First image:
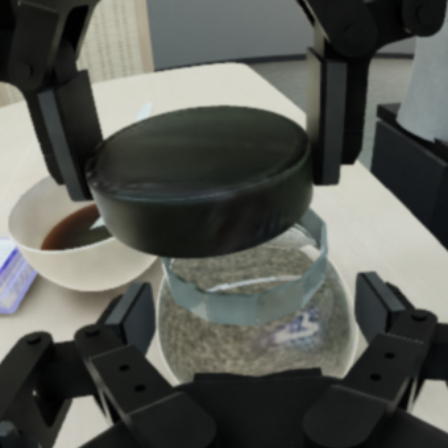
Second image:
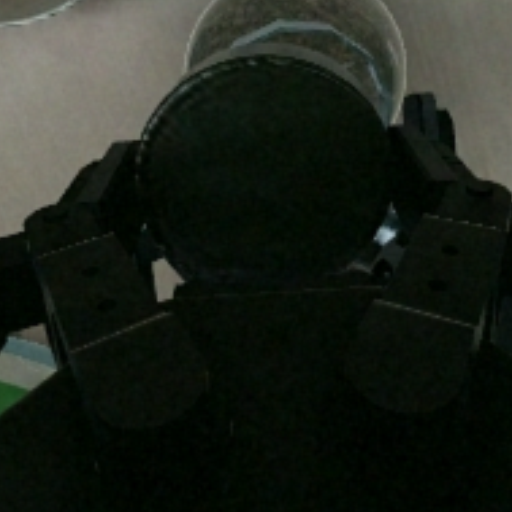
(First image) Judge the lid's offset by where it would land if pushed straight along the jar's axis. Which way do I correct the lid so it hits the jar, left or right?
right

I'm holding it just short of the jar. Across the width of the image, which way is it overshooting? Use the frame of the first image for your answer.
To the left.

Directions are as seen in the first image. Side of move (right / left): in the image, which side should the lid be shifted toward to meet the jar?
Right

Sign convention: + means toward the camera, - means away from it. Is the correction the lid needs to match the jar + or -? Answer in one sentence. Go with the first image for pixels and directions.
The correction is -.

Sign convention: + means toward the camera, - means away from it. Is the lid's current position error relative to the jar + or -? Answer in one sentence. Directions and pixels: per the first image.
The error is +.

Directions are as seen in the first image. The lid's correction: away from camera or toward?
Away from the camera.
